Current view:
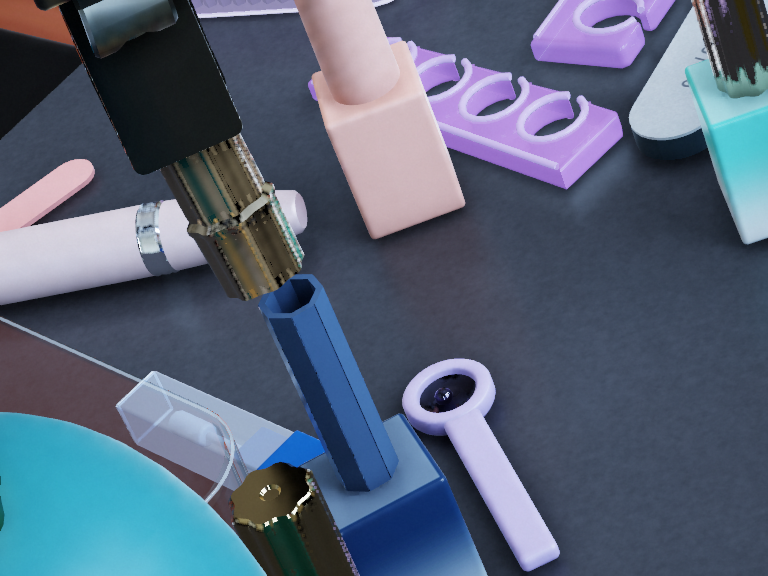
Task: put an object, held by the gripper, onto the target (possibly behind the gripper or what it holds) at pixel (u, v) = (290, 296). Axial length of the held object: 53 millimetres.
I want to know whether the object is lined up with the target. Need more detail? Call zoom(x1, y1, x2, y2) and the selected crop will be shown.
zoom(120, 40, 420, 340)
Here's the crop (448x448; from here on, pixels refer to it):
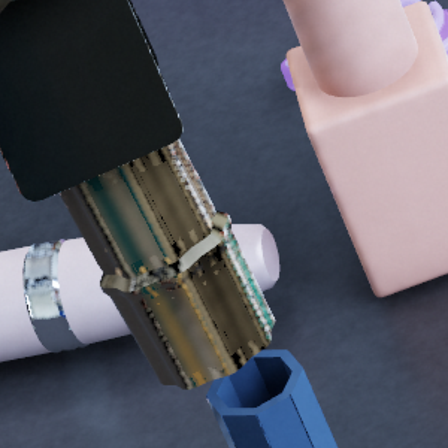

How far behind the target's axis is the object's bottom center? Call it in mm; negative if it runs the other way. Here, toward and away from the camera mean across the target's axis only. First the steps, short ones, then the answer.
Bottom at (217, 351), target at (254, 382)
Gap along the axis ≈ 9.7 mm
Pushed straight on, it lands at (242, 405)
Its miss has a component of 16.2 px toward the viewer
Scale that way ≈ 4.6 px/mm
Offset = 16.2 / 4.6 = 3.5 mm
=> -3.5

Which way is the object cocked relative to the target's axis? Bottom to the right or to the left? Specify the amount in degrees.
3 degrees right

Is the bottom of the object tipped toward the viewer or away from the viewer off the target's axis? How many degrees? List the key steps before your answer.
If it were straight, the object would be seen about 54° from end-on
It's seen about 66° from end-on
Its top leans 66 - 54 = 12° away from the viewer, so its bottom points toward the viewer
=> 12 degrees toward
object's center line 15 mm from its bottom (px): (167, 256)
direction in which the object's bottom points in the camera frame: [0.41, 0.80, 0.43]
